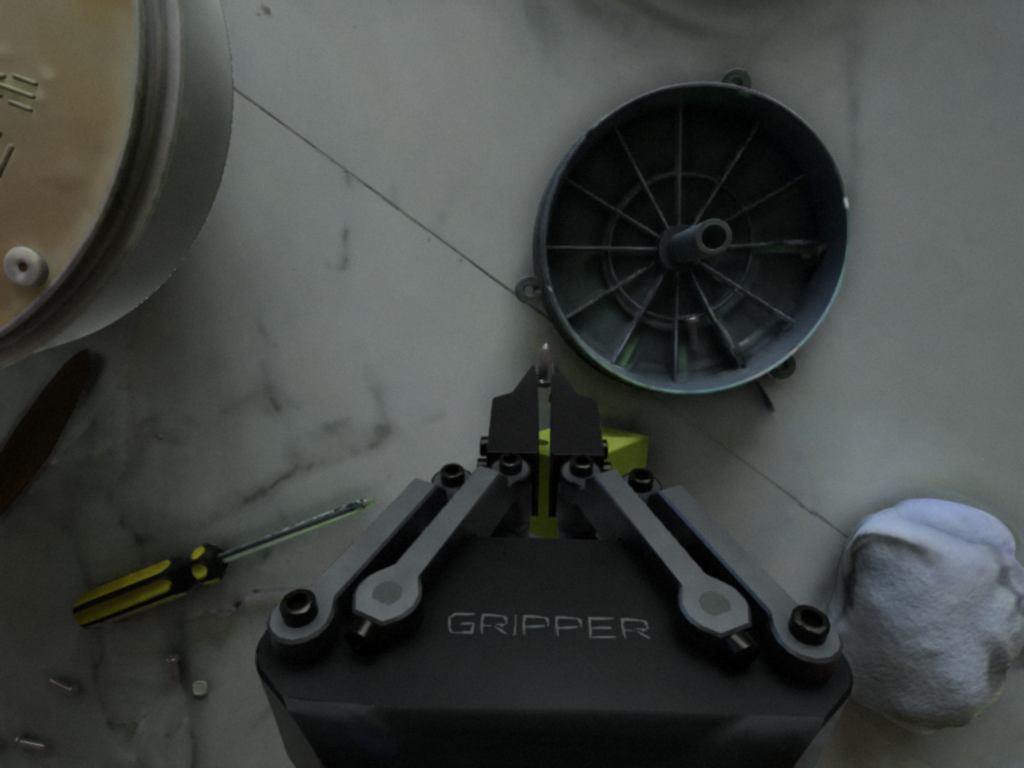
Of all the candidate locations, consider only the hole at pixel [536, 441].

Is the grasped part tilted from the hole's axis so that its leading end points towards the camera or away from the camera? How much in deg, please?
2° towards
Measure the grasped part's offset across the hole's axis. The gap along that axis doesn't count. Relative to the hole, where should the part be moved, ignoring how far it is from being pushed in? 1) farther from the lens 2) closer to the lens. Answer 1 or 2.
1
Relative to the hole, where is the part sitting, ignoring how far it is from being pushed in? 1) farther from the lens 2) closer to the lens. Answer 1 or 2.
2
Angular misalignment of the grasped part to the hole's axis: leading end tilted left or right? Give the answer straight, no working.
left
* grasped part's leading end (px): [541, 387]
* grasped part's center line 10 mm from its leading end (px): [544, 357]
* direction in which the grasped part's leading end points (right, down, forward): [-0.10, 0.99, 0.14]
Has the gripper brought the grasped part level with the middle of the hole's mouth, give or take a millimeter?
no
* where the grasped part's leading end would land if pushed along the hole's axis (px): [536, 448]
